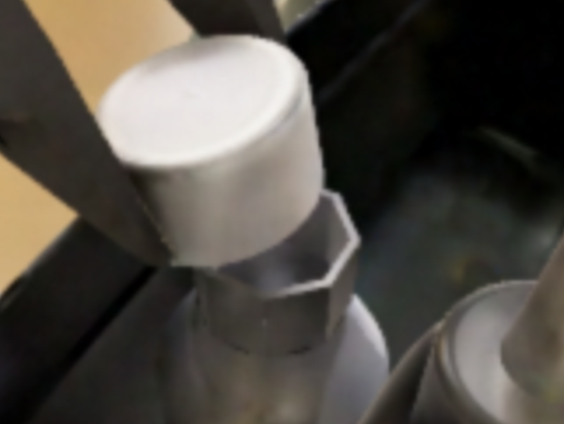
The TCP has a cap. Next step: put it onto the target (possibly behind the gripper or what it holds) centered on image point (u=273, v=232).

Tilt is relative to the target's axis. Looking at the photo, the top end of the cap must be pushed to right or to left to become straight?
right

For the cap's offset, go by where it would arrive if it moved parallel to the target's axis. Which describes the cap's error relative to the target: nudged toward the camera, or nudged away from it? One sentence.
It's nudged away from the camera.

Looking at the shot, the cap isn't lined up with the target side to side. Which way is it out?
Left

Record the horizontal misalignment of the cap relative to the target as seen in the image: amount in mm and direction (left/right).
8 mm left
